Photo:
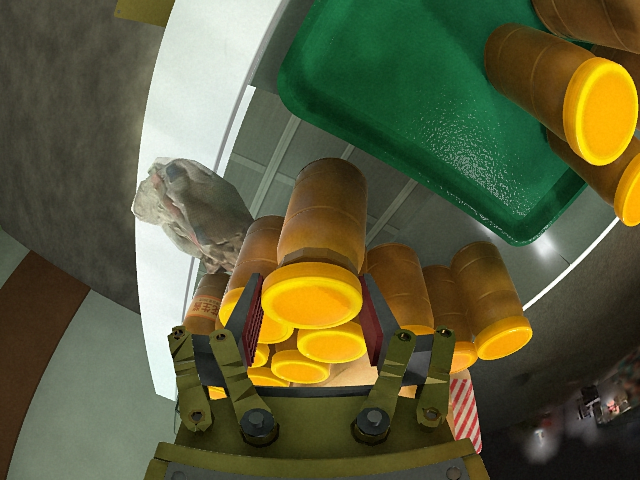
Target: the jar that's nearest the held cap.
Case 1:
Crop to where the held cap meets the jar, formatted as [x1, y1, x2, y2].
[220, 200, 370, 350]
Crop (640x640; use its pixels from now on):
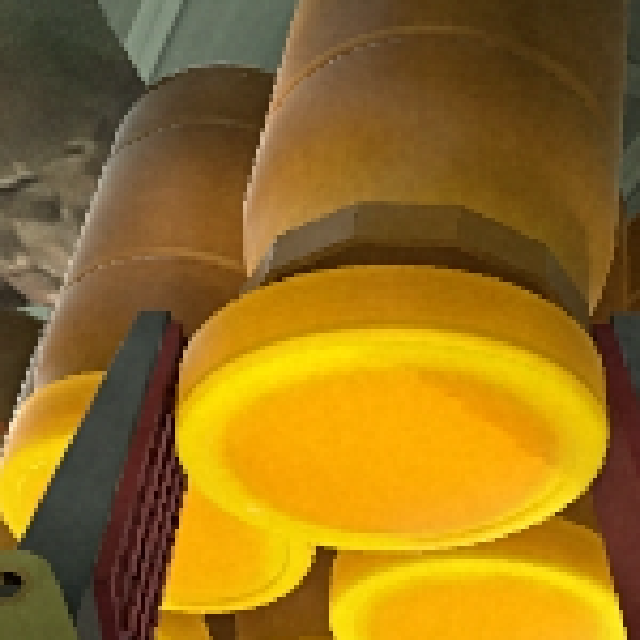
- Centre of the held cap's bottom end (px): [391, 396]
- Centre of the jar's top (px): [410, 366]
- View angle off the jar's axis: 50 deg
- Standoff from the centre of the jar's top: 8 mm
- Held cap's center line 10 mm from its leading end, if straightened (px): [385, 454]
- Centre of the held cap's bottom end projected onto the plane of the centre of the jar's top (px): [396, 355]
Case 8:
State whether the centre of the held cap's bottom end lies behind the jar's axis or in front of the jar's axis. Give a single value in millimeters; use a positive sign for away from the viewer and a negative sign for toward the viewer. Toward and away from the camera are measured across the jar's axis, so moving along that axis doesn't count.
-2
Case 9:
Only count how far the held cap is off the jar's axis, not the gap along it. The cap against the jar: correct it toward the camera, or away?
away
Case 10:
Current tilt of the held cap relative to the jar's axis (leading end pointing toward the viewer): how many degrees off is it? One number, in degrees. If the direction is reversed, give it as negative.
+6
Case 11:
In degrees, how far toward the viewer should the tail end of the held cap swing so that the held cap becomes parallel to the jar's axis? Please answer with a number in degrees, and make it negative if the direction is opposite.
+6
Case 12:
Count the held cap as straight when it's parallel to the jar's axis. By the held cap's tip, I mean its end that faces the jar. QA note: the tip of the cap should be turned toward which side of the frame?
Right
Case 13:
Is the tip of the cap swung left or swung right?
It's swung left.
